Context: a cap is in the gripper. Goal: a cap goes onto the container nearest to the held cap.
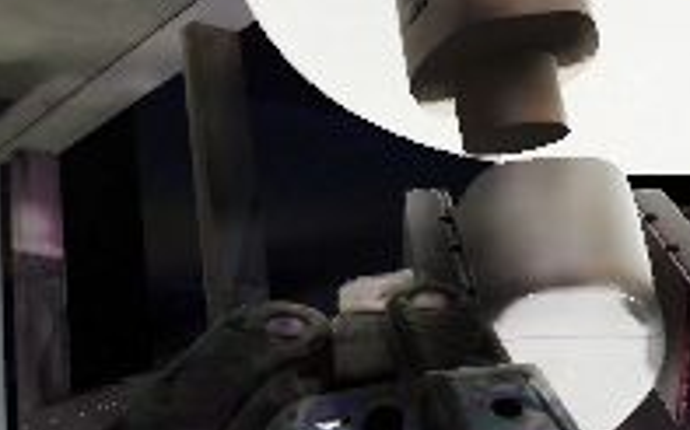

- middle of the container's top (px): (517, 140)
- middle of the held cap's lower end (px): (536, 251)
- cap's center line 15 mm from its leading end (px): (552, 329)
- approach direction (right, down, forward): [-0.12, -0.94, 0.31]
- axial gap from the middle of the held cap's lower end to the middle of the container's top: 0.0186 m
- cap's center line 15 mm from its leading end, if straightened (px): (554, 343)
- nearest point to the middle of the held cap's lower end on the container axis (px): (538, 248)
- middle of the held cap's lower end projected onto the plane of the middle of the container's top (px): (515, 143)
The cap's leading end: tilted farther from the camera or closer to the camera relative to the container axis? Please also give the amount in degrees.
27.4 degrees farther
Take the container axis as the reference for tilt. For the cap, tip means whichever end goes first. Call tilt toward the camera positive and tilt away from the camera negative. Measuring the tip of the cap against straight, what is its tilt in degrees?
-27.4°
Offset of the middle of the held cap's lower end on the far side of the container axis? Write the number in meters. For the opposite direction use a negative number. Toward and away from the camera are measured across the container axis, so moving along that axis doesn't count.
+0.0019
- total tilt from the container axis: 27.4 degrees
